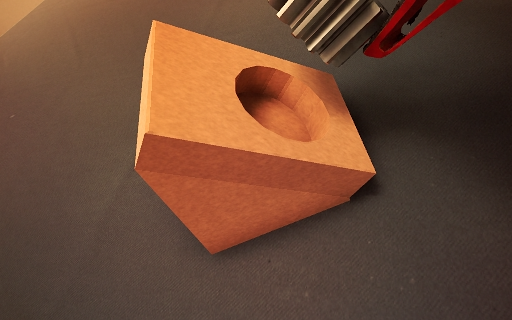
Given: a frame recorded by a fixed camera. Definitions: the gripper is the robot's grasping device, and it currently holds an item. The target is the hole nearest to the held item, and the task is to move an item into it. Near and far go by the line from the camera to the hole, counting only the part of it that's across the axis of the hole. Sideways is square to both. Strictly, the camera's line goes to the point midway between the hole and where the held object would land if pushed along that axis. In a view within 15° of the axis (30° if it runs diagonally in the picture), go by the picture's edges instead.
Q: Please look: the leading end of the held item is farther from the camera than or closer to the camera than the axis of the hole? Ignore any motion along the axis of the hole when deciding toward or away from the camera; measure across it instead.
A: Farther
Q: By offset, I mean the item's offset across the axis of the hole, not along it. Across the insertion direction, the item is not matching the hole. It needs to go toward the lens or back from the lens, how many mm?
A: Toward the lens, 20 mm.
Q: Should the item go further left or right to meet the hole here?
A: right
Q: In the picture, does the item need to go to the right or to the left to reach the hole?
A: It needs to go to the right.
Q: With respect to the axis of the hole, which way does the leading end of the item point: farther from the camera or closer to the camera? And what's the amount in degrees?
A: 9° closer
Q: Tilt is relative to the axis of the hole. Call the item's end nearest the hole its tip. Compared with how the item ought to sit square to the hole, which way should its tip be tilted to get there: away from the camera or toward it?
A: Away from the camera
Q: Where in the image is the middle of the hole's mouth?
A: (284, 101)
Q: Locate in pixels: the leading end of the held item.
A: (304, 28)
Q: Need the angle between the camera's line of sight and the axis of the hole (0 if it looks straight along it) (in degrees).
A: 58
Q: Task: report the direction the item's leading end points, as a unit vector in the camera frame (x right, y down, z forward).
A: [-0.63, 0.56, 0.54]
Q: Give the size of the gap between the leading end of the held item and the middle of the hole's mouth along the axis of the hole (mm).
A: 22
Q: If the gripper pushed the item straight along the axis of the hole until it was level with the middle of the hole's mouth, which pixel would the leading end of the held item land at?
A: (280, 70)
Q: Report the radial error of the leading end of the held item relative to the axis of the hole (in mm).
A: 21
